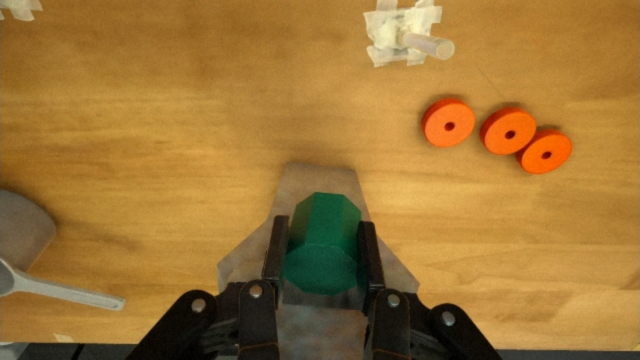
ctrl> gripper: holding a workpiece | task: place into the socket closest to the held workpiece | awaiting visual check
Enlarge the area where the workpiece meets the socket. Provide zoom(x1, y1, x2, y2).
zoom(220, 210, 370, 360)
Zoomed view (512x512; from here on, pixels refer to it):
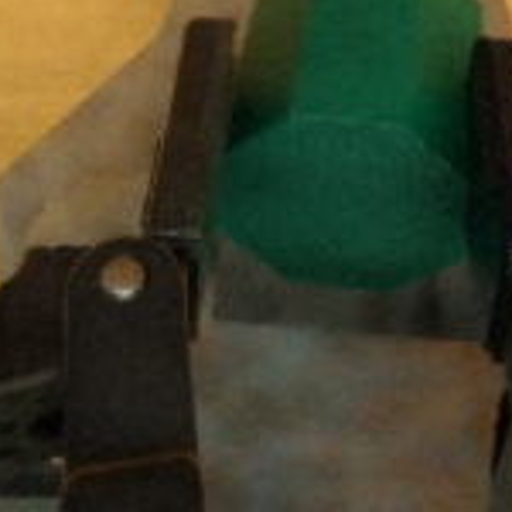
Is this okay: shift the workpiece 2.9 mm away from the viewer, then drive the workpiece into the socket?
Not yet. That move goes the wrong way. Tilt the workpiece's tail end 6.6° to the right, pivoting on its leading end. Roll it 6.4° anticlockwise, as seen from its tail end. Shift the workpiece 2.9 mm toward the viewer. Then guide it straight in.
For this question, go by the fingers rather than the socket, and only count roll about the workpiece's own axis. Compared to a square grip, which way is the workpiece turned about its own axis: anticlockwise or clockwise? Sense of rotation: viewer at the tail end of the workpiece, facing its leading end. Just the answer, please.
Clockwise
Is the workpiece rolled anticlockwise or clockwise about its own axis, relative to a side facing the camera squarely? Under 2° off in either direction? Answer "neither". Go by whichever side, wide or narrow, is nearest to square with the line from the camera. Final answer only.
Clockwise
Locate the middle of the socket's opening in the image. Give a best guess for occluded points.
(346, 216)
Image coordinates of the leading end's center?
(351, 187)
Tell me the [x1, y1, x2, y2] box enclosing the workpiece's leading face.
[277, 96, 413, 296]
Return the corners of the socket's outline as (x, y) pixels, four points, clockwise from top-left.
(235, 109), (456, 132), (478, 343), (211, 319)
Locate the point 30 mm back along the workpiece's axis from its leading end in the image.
(358, 58)
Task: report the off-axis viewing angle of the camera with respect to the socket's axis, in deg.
37.5°
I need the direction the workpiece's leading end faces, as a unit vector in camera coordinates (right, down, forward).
[-0.03, 0.80, 0.59]
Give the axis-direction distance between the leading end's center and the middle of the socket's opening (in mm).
3.9 mm
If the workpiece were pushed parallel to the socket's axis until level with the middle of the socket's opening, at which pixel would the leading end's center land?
(347, 202)
